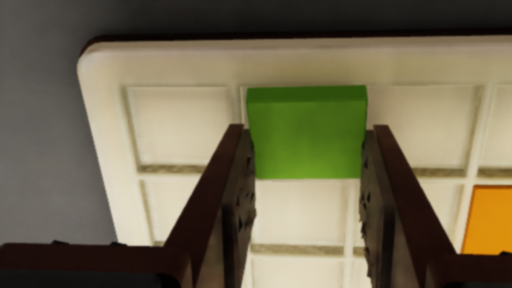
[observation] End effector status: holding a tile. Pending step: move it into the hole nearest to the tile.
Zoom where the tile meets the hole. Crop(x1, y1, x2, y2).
crop(200, 20, 430, 250)
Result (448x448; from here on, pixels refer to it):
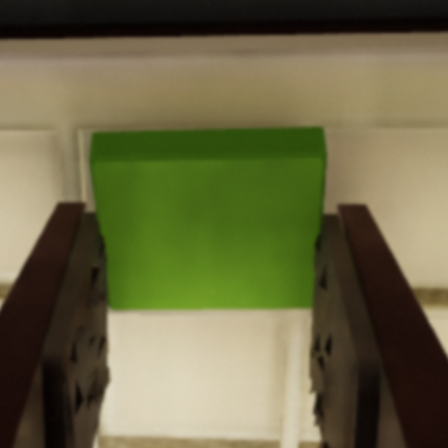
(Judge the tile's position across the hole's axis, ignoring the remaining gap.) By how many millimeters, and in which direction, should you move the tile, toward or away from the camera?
4.7 mm away from the camera
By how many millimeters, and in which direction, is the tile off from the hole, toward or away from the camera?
4.7 mm toward the camera
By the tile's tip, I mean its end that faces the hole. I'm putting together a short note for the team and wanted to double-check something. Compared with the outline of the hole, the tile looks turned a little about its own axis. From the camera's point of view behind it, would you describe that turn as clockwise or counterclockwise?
Counterclockwise
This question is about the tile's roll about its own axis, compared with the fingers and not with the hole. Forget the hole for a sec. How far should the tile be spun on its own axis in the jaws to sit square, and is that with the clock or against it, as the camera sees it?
1.7 degrees with the clock
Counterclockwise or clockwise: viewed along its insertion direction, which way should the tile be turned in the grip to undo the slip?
It should be turned clockwise in the grip.
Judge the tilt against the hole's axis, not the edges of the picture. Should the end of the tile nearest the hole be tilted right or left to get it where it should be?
right
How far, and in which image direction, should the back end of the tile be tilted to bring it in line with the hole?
2.2° to the left
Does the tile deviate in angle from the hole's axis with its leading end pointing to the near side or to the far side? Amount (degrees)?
11.6° to the near side
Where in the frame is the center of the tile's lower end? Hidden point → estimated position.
[209, 211]
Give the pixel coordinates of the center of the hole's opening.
[187, 219]
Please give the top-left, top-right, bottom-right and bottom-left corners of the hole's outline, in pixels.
[76, 124], [301, 127], [290, 306], [87, 300]
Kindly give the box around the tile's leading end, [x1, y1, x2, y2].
[90, 126, 325, 285]
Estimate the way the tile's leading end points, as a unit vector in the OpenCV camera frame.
[0.06, -0.72, 0.69]
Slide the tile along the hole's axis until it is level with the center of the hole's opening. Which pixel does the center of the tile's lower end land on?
[210, 189]
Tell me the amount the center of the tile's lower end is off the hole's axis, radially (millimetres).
5.3
